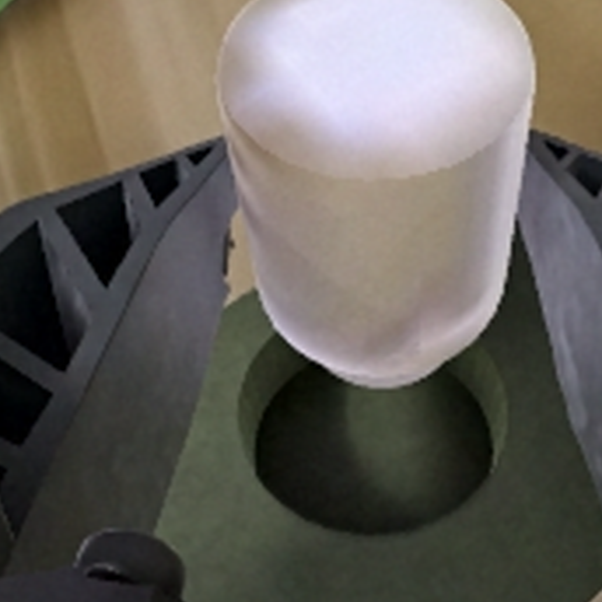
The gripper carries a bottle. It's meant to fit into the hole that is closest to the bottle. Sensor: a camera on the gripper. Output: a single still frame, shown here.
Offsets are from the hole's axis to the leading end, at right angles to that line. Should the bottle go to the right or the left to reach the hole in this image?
The left

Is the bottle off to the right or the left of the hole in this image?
The right

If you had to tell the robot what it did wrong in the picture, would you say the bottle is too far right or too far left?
I'd say it's too far right.

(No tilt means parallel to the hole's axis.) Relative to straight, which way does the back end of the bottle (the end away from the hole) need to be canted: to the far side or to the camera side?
Camera side

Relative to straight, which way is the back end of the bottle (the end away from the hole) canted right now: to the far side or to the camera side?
Far side

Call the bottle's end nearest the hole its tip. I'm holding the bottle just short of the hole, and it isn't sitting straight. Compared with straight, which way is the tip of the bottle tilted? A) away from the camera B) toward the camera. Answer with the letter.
B

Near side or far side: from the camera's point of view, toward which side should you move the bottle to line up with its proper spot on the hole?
Near side

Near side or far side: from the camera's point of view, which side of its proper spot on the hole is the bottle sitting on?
Far side
